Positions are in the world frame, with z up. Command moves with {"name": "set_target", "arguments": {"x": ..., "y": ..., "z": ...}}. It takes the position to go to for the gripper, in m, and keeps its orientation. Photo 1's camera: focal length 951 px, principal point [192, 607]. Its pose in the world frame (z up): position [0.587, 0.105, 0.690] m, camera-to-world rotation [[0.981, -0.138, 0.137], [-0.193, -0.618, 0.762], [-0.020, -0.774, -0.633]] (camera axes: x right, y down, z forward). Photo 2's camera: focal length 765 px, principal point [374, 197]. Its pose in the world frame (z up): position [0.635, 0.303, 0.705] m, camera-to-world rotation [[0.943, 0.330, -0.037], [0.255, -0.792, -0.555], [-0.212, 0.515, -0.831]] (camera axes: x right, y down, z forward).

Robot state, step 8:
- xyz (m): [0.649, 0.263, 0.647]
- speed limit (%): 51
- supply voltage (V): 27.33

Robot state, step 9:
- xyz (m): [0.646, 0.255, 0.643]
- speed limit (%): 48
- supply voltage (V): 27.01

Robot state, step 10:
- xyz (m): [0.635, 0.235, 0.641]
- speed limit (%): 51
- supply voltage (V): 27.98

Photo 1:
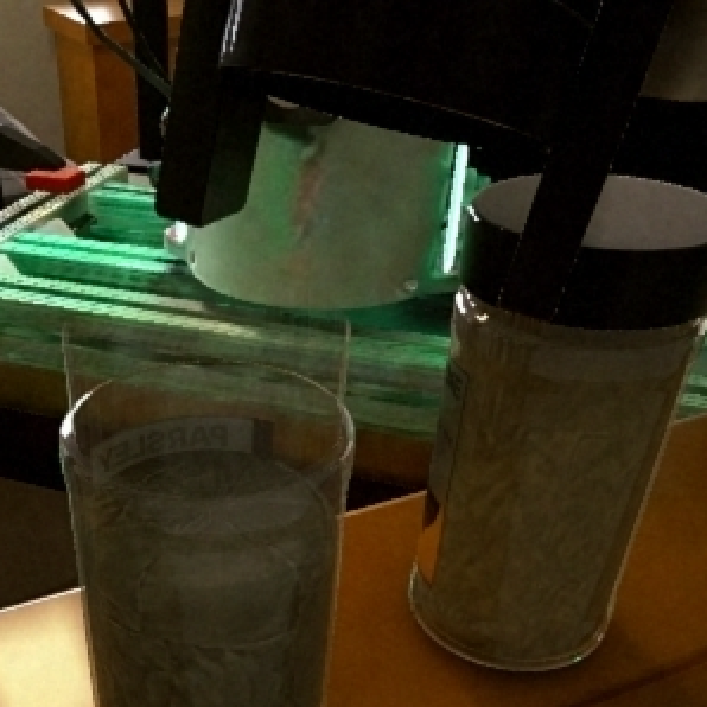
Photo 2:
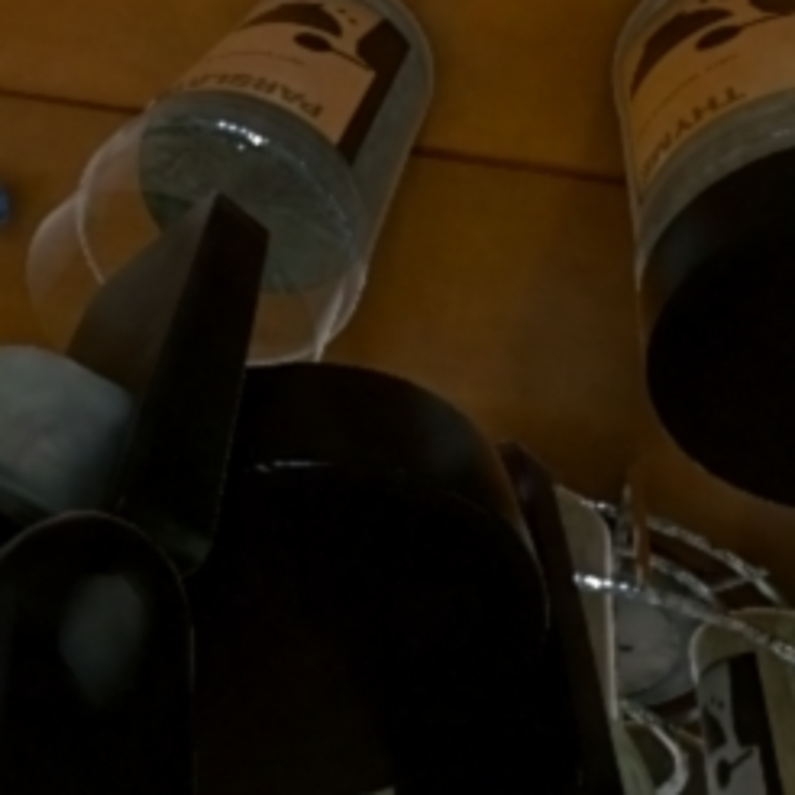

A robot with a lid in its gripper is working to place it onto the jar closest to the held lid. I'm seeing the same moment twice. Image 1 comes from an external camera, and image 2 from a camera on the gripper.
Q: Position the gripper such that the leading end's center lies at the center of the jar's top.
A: {"name": "set_target", "arguments": {"x": 0.611, "y": 0.232, "z": 0.602}}
